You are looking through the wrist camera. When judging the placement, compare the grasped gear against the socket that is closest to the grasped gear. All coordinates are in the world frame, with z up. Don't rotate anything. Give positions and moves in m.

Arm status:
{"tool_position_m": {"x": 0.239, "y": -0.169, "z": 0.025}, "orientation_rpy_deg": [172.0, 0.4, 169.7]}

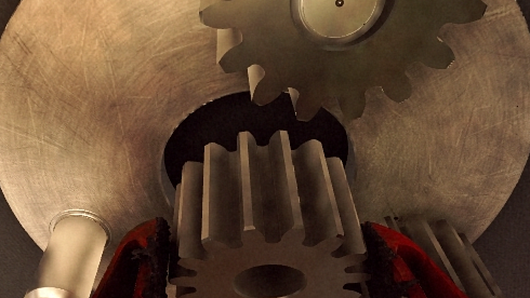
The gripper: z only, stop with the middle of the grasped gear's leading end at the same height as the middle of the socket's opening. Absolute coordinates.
{"x": 0.239, "y": -0.169, "z": 0.020}
